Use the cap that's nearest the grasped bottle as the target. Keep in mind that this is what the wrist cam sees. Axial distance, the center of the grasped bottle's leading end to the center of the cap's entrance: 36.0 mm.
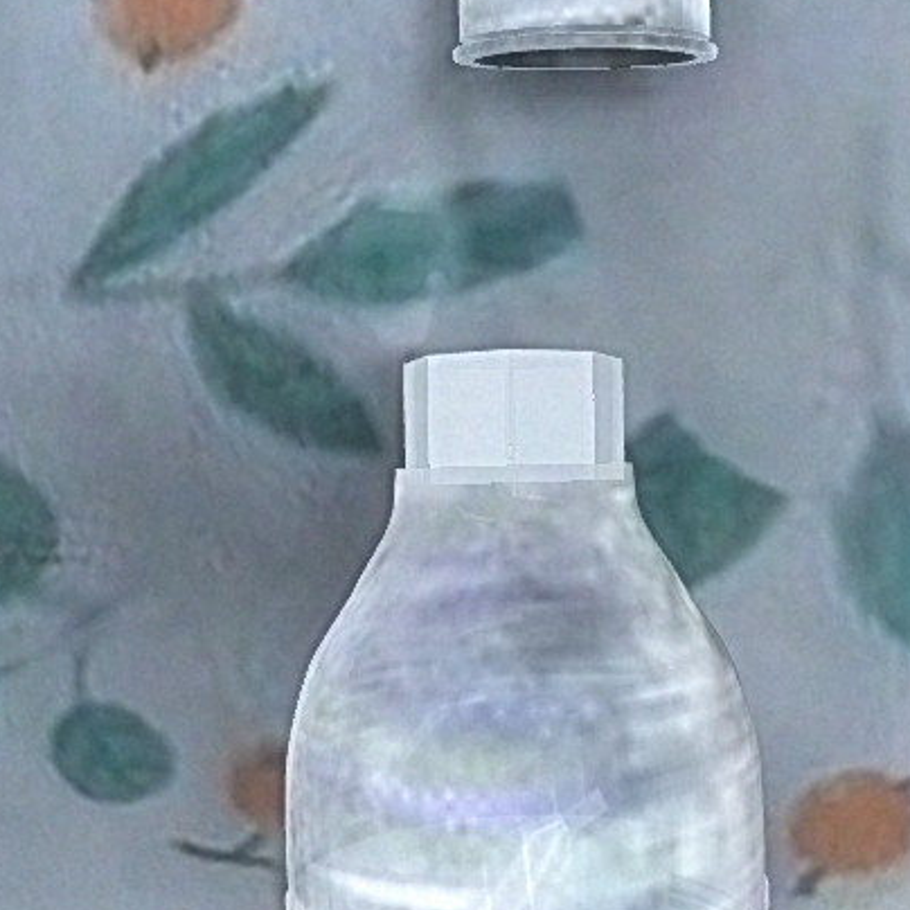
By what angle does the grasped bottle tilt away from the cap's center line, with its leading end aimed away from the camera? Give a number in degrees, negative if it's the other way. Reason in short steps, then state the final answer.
If it were straight, the grasped bottle would be seen about 99° from end-on
It's seen about 85° from end-on
Its back end leans 99 - 85 = 14° closer to the camera, so its leading end points farther from the camera
Final answer: +14
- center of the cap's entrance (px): (585, 58)
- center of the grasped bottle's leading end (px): (512, 360)
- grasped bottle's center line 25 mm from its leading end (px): (517, 572)
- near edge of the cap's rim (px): (589, 47)
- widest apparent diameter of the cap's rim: 221 px
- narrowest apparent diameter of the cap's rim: 20 px
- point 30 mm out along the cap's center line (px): (589, 299)
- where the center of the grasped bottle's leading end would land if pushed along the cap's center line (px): (504, 52)
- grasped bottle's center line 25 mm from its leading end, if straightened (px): (519, 562)
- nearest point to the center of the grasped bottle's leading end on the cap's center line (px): (590, 346)
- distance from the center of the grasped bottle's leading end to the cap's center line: 13.5 mm
